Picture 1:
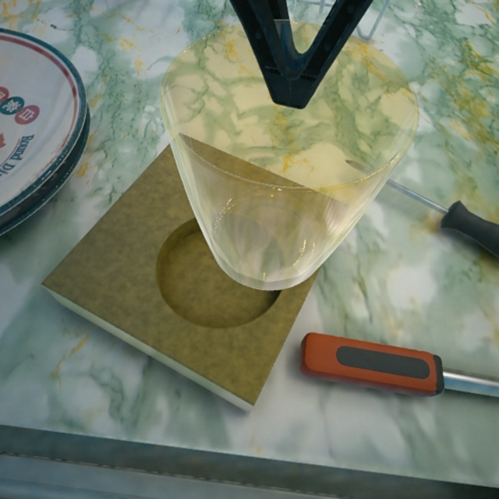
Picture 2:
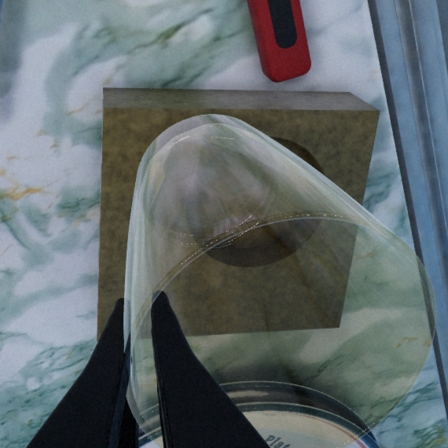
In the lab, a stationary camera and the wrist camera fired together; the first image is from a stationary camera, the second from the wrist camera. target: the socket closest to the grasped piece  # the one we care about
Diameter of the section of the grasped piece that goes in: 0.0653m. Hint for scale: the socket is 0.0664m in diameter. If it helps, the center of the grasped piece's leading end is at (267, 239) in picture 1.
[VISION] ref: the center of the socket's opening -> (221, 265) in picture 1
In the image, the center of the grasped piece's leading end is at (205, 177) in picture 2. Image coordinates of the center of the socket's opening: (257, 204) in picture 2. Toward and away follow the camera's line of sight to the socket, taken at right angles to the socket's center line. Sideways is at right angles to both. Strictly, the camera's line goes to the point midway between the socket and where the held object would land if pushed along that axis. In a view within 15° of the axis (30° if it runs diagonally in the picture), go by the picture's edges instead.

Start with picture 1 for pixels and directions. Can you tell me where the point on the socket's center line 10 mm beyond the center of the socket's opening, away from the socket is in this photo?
(221, 256)
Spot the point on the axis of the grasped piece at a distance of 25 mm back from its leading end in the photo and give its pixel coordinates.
(271, 211)
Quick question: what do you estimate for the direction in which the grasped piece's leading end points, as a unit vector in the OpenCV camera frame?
[-0.04, 0.50, 0.86]
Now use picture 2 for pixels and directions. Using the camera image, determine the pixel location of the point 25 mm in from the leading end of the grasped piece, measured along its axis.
(220, 209)
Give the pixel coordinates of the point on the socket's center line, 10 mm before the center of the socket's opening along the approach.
(265, 216)
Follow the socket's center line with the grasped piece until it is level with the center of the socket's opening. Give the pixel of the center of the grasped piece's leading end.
(205, 177)
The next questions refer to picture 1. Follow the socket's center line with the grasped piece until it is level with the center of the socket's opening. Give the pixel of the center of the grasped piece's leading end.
(267, 240)
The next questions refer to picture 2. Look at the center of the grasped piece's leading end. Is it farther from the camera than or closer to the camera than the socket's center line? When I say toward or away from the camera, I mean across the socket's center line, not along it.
Closer
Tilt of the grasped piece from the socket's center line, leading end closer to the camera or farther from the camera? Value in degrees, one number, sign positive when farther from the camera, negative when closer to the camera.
-1
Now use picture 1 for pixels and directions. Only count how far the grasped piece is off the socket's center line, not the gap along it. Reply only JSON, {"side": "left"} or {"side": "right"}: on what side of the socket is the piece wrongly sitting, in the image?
{"side": "right"}
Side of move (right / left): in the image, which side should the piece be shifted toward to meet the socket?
Left
